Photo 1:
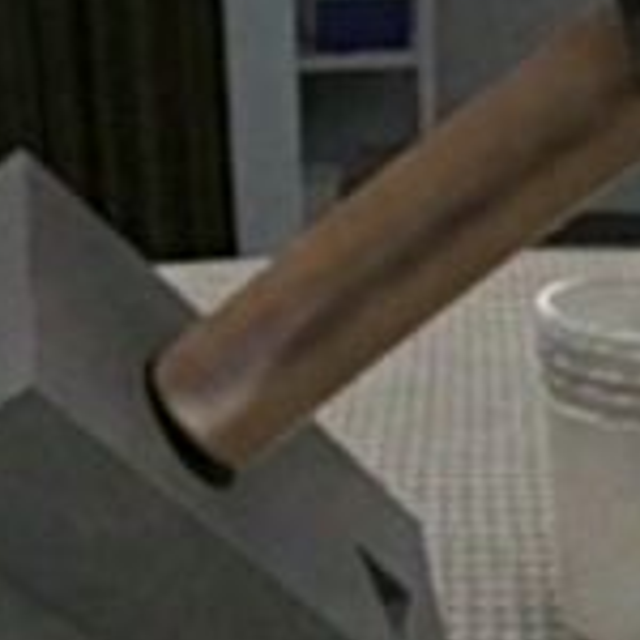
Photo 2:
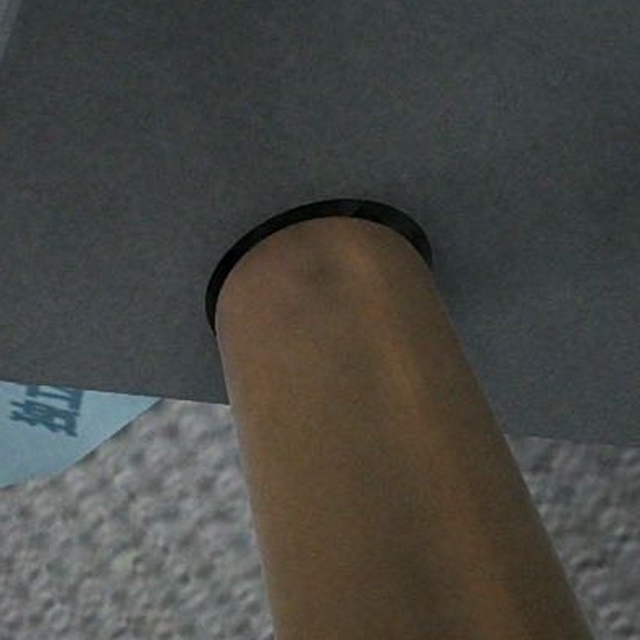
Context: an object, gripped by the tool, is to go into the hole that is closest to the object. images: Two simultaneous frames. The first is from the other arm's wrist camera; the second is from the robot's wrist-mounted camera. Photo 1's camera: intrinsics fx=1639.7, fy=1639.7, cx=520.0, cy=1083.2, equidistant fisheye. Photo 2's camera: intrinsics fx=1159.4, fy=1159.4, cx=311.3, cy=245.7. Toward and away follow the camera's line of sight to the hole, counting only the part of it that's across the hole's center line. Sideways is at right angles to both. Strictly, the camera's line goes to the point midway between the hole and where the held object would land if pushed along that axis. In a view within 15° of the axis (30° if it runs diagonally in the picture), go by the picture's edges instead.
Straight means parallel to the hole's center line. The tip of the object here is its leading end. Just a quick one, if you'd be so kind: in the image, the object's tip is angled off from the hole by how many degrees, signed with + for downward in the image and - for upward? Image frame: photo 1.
+11°
